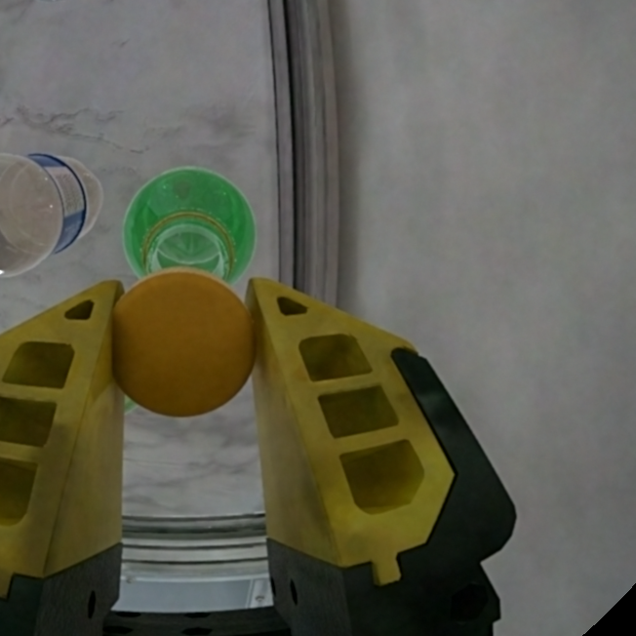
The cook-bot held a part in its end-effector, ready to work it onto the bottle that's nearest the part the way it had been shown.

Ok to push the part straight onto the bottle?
Not yet. Swing the part's back end 11° away from the camera, pivoting on its leading end. Move the part 5.9 mm toward the camera. Then guide it straight on.
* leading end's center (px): [181, 334]
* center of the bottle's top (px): [187, 267]
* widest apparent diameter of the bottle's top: 83 px
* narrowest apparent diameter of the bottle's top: 79 px
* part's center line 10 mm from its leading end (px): [180, 346]
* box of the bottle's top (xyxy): [146, 226, 229, 306]
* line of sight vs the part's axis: 13°
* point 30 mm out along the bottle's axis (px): [185, 299]

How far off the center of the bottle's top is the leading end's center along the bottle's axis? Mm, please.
Can't tell exactly when looking along the axis: probably 29 to 42 mm. A look from the side would help.
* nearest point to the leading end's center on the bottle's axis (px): [185, 310]
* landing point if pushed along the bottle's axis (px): [184, 285]
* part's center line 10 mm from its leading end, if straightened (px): [180, 355]
